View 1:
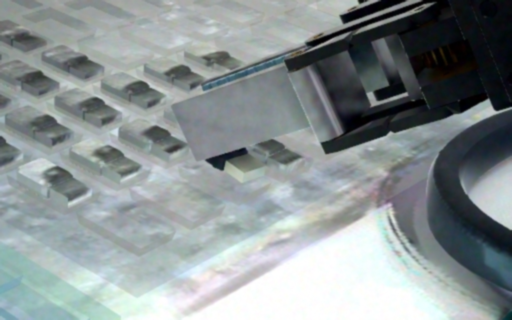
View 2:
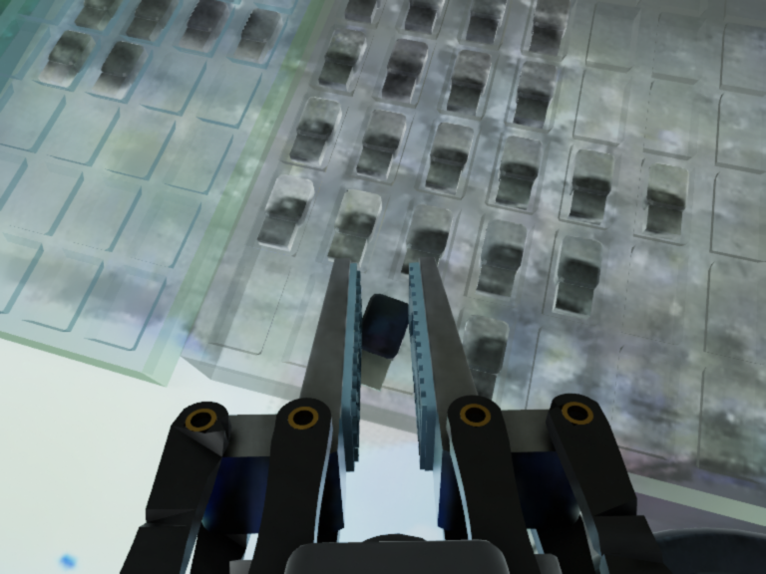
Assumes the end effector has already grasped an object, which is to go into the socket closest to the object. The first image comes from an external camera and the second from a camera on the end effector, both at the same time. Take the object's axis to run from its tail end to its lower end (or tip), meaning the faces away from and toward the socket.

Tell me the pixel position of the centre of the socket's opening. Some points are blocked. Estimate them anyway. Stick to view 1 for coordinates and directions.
(224, 172)
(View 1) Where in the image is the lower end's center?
(226, 164)
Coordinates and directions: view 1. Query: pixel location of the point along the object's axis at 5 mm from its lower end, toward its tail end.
(228, 153)
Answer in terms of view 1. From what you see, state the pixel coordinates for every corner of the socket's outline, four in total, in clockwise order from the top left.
(174, 164), (207, 149), (273, 181), (241, 197)
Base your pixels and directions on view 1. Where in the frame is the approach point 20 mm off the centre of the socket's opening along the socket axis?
(228, 127)
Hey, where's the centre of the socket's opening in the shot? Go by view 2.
(399, 340)
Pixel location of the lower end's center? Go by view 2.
(378, 343)
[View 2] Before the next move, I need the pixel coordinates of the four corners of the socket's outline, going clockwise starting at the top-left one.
(385, 288), (439, 300), (415, 396), (358, 381)
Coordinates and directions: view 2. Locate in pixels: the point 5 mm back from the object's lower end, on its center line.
(378, 340)
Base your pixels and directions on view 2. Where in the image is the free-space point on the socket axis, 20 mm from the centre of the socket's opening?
(399, 320)
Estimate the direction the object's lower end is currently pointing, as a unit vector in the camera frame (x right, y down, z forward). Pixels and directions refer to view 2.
[0.01, 0.28, 0.96]
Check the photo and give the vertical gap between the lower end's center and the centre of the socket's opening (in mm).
8 mm
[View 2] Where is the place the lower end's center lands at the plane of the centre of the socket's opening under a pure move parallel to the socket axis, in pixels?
(379, 350)
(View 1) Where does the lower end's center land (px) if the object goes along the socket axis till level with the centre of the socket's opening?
(224, 182)
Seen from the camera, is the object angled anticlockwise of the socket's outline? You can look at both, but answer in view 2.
No
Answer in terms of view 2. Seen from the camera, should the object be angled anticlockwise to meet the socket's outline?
Yes
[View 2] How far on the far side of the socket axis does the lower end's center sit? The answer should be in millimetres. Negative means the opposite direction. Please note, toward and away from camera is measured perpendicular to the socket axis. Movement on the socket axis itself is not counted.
-3
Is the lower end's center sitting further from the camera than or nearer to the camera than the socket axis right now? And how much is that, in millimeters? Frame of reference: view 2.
nearer, 3 mm
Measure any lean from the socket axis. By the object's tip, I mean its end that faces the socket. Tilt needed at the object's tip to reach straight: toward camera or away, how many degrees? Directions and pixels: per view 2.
Toward, 6°
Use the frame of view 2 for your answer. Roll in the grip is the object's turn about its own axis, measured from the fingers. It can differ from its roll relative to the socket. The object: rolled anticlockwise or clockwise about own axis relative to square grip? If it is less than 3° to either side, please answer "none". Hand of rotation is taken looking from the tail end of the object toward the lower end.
clockwise
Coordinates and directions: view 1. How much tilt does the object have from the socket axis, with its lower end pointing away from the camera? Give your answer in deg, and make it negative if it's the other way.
2
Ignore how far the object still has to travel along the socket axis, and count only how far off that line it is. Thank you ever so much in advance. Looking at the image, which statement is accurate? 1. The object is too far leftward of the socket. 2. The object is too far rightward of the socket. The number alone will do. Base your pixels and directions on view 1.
2
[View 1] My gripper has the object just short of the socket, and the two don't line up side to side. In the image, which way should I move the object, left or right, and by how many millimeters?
Left, 1 mm
